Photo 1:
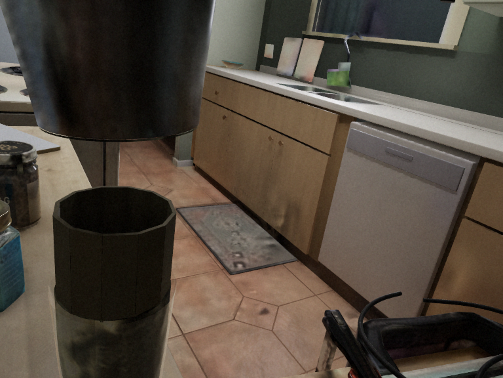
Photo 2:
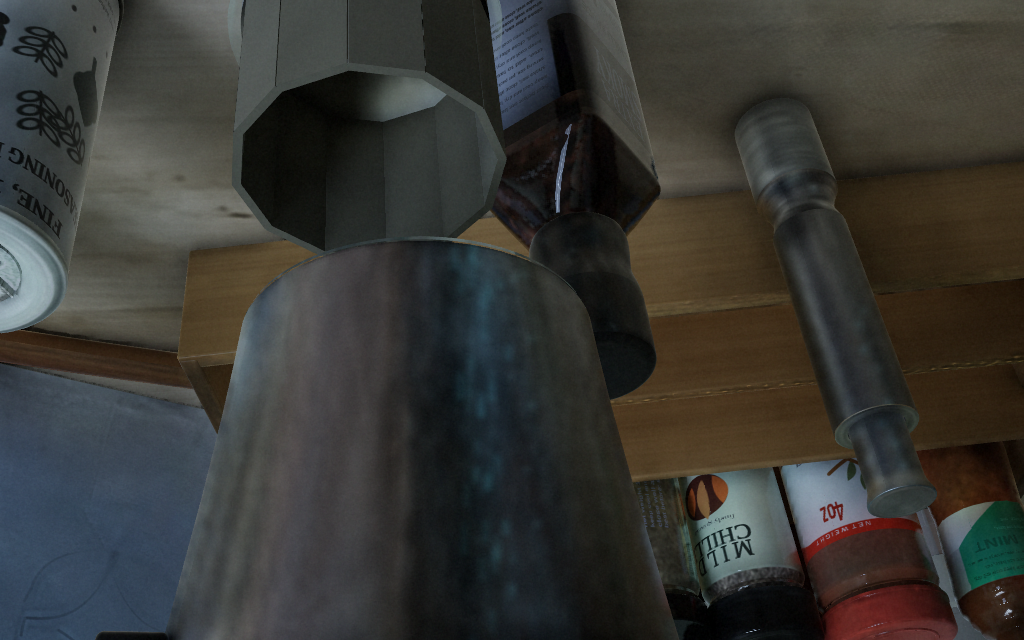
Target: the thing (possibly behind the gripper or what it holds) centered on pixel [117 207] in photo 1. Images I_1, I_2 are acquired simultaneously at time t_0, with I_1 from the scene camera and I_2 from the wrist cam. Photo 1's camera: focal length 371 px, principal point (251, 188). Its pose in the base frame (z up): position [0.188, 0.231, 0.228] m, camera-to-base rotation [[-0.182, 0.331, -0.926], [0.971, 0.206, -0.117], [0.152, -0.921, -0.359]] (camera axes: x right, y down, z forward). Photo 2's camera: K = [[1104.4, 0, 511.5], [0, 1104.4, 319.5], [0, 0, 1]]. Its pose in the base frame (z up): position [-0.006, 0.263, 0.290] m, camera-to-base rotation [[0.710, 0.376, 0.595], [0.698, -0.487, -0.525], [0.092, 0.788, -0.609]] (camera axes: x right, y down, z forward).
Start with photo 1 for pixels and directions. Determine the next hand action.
Tilt the gripped component's tail end 5 degrees right, pivoting on its leading end. Shift the gripped component 1.1 mm left and 6.1 mm farther from the camera. Then guide it straight on.
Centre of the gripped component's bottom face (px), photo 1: (123, 122)
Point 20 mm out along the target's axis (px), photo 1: (118, 155)
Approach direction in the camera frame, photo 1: [-0.15, 0.92, 0.36]
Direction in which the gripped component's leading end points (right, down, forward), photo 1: [-0.06, 0.93, 0.37]
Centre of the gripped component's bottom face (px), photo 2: (418, 342)
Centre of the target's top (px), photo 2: (369, 171)
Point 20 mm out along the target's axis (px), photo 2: (371, 269)
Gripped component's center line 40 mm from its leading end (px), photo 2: (420, 627)
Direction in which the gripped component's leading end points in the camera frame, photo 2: [-0.05, -0.84, 0.54]
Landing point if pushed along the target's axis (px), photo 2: (409, 172)
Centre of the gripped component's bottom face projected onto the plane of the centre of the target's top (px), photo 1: (120, 214)
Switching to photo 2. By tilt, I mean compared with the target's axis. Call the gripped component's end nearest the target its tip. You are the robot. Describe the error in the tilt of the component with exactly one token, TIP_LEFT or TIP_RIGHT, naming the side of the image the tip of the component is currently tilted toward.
TIP_RIGHT
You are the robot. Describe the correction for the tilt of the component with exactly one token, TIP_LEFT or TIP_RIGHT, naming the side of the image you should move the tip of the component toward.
TIP_LEFT
